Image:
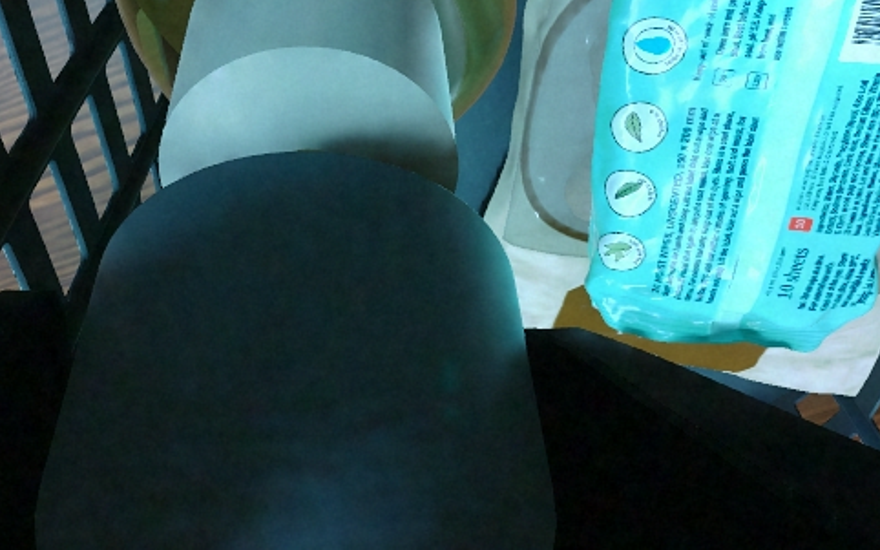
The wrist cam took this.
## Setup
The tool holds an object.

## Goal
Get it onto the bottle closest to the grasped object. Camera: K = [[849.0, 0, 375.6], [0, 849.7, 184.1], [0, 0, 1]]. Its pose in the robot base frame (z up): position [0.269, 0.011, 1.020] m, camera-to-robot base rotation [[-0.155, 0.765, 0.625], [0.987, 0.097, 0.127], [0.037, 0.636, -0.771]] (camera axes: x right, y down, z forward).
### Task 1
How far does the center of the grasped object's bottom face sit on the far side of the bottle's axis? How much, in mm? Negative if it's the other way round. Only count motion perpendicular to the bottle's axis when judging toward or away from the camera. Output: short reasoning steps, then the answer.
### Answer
Leading end at (309, 312), bottle at (310, 183)
Gap along the axis ≈ 13.0 mm
Pushed straight on, it lands at (312, 208)
Its miss has a component of 25.0 px further from the camera
Scale that way ≈ 8.18 px/mm
Offset = 25.0 / 8.18 = 3.1 mm
=> 3.1
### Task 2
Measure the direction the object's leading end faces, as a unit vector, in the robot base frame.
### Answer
[-0.01, 0.00, -1.00]
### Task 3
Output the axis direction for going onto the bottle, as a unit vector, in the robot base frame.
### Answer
[0.00, 0.00, -1.00]
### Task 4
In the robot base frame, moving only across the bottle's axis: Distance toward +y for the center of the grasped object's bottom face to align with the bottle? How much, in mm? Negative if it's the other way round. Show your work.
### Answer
Move to the right ≈ -0.2 mm, along [-0.08, 1.00, 0.00]
Move further from the camera ≈ -3.1 mm, along [1.00, 0.08, 0.00]
y: -0.2 × 1.0 + -3.1 × 0.08 = -0.4 mm
=> -0.4
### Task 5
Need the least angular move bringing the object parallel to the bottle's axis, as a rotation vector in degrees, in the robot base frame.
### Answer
[0, -1, 0]
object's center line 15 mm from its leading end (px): (303, 477)
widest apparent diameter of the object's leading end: 418 px
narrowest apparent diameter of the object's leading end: 281 px
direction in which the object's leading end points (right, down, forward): [-0.03, -0.64, 0.76]
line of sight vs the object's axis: 49°
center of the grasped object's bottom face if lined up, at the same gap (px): (307, 286)
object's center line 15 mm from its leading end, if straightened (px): (303, 476)
